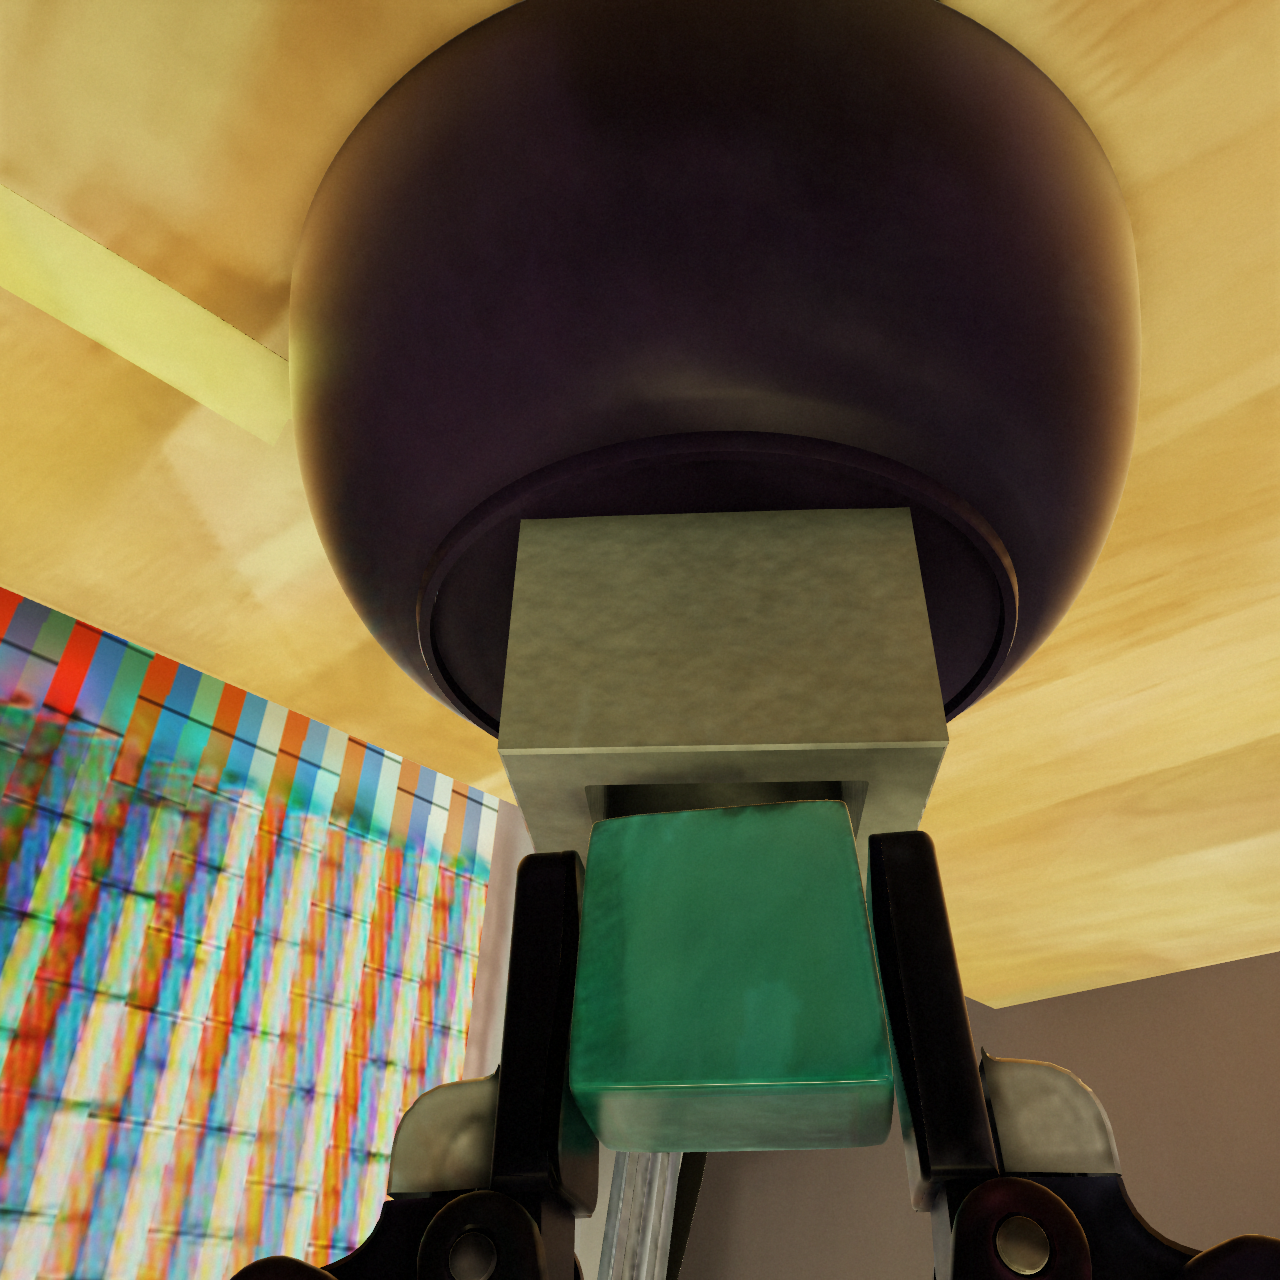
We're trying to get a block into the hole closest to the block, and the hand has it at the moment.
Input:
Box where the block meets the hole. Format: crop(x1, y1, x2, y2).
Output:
crop(120, 500, 900, 1280)
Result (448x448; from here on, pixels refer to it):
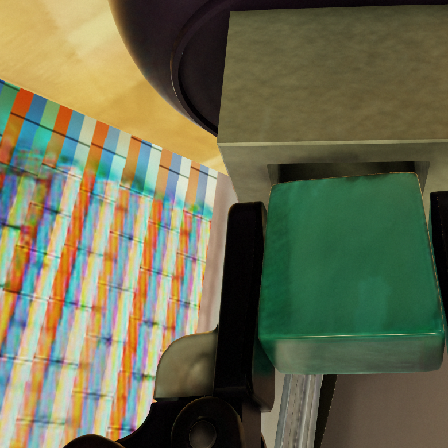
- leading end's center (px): [349, 203]
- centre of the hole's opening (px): [347, 189]
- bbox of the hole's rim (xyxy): [265, 160, 431, 213]
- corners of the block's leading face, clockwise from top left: [267, 178], [421, 168], [422, 225], [287, 232]
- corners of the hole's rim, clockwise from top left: [265, 163], [431, 160], [418, 211], [277, 213]
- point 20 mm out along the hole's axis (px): [350, 266]
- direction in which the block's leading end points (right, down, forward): [0.02, -0.76, 0.65]
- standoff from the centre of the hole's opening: 10 mm
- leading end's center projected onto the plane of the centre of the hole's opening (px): [347, 163]
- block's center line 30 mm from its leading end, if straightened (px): [353, 343]
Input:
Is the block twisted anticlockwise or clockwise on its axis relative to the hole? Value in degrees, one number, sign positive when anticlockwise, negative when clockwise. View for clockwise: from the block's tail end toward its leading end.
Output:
6
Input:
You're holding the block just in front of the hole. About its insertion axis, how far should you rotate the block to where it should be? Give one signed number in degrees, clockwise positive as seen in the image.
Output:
+6°
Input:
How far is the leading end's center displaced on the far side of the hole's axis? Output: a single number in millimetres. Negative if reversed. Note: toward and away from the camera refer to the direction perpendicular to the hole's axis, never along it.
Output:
-15
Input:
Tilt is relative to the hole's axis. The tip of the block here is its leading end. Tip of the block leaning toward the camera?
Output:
No
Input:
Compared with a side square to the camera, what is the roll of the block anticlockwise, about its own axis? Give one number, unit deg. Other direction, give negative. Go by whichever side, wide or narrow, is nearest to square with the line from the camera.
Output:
5
